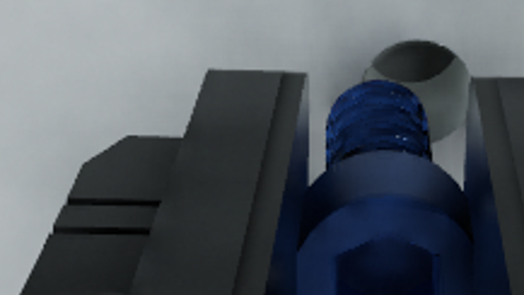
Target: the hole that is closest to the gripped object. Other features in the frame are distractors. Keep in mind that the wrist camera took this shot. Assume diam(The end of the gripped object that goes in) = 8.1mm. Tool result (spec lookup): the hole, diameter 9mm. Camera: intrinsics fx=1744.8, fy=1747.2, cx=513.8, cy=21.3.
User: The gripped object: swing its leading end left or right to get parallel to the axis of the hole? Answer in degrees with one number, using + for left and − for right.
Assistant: 0
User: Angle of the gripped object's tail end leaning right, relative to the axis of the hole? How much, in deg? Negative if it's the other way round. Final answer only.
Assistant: 0
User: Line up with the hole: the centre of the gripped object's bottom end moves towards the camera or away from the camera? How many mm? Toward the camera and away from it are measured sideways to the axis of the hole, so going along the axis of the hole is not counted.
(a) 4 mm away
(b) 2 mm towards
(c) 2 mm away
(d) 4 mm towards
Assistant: b
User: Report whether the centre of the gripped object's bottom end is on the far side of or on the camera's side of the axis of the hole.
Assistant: Far side
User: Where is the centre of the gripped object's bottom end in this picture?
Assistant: (377, 124)
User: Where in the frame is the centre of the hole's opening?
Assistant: (416, 93)
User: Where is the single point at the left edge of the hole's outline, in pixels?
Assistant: (361, 97)
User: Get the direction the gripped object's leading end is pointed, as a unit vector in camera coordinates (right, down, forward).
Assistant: [-0.10, -0.32, 0.94]
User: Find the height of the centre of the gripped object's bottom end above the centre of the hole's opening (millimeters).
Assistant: 2
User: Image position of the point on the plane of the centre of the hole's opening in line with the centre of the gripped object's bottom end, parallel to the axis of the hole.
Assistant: (376, 114)
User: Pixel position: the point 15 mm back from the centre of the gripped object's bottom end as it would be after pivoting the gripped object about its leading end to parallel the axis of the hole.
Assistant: (380, 202)
